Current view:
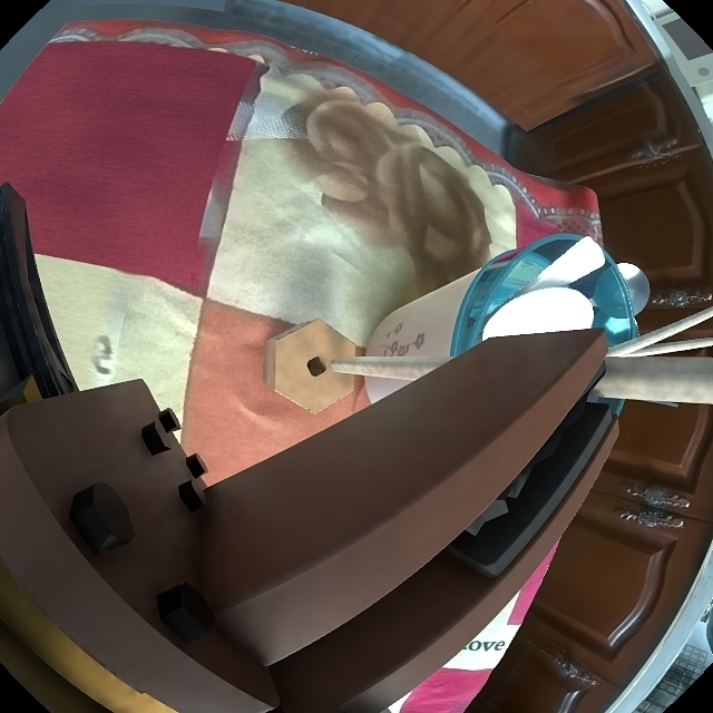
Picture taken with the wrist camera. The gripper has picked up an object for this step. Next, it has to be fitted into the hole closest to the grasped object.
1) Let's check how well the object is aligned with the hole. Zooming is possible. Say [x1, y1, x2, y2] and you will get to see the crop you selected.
[290, 310, 410, 430]
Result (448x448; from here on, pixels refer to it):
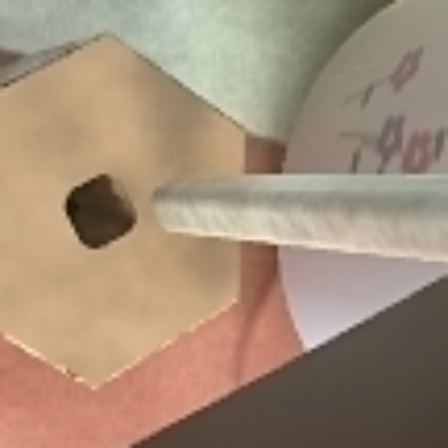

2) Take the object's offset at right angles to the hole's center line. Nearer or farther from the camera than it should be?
farther

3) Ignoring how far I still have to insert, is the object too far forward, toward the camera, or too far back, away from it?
It's too far back.

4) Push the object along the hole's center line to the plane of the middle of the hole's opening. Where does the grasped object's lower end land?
(159, 201)

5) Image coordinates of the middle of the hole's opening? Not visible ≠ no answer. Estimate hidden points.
(100, 211)

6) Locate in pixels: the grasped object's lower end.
(175, 203)

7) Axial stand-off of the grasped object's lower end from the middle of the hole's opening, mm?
6.7 mm

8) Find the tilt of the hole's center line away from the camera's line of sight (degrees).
18 degrees

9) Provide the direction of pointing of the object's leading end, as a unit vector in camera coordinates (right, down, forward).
[-0.40, 0.00, 0.92]

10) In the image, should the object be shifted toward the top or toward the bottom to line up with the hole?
Toward the bottom

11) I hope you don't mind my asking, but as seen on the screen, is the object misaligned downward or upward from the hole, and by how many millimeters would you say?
Upward, 2.5 mm

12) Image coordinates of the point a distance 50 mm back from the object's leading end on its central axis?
(346, 212)

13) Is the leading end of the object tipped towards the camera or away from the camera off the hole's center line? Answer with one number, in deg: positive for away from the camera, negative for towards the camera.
+1

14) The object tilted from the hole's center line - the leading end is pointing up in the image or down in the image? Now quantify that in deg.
down, 1 degree

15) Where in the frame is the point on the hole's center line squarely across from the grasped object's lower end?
(115, 213)
